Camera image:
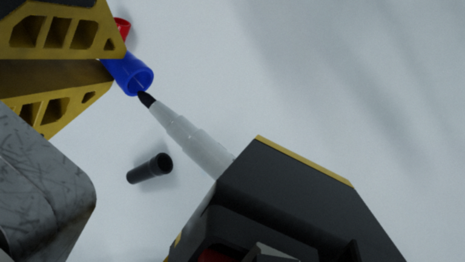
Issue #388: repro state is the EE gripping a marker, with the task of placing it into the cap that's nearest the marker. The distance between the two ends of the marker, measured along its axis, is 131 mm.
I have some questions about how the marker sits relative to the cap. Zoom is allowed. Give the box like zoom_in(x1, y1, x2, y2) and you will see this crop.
zoom_in(110, 40, 210, 140)
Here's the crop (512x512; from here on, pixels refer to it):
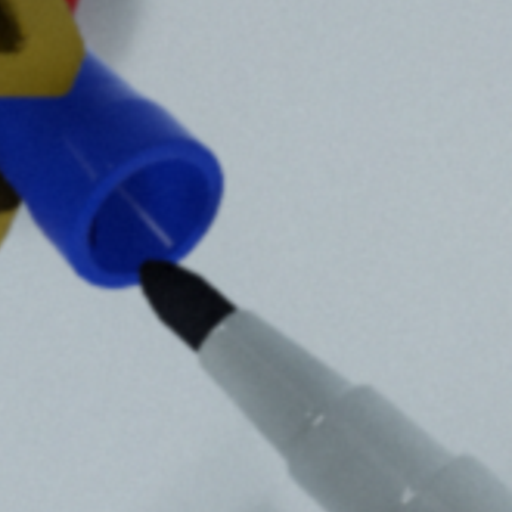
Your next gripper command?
Swing the marker's rear end 5° left and 14° closer to the camera, pivoting on its leading end. Move the marker 3 mm right. Then push it straight in.
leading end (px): [143, 265]
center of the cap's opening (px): [149, 218]
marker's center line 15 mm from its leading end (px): [284, 389]
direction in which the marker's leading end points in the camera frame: [-0.74, -0.64, 0.21]
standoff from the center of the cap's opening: 3 mm
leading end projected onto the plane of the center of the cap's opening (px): [122, 243]
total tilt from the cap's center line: 15°
